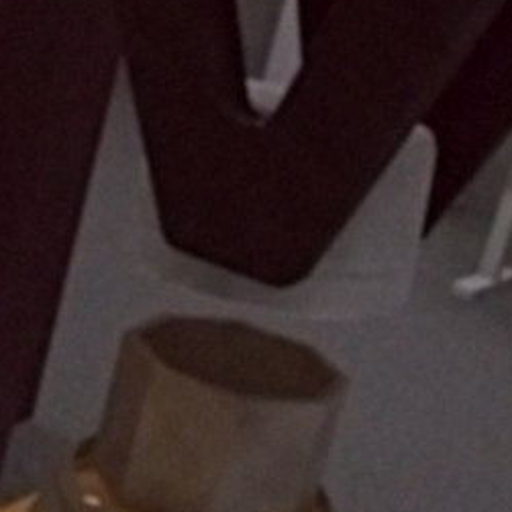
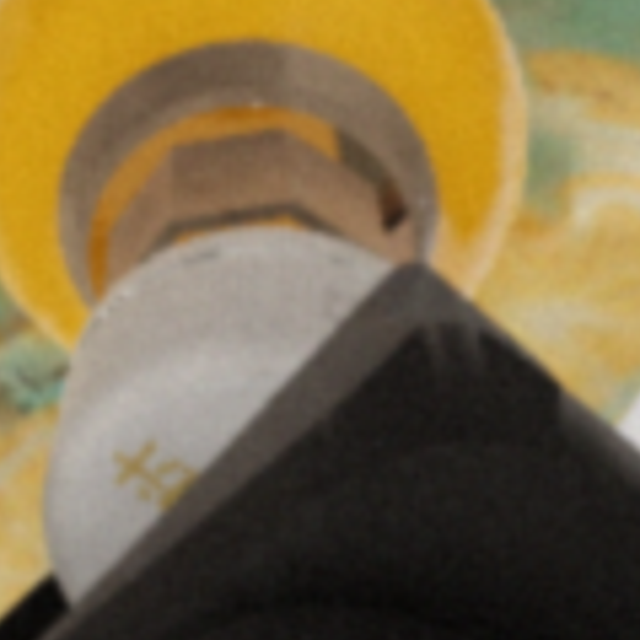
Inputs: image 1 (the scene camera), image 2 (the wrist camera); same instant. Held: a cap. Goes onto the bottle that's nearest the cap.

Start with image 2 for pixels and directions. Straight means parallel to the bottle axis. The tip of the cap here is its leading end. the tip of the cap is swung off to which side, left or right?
right
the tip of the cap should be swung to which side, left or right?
left
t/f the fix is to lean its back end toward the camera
false
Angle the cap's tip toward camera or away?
toward
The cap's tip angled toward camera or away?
away
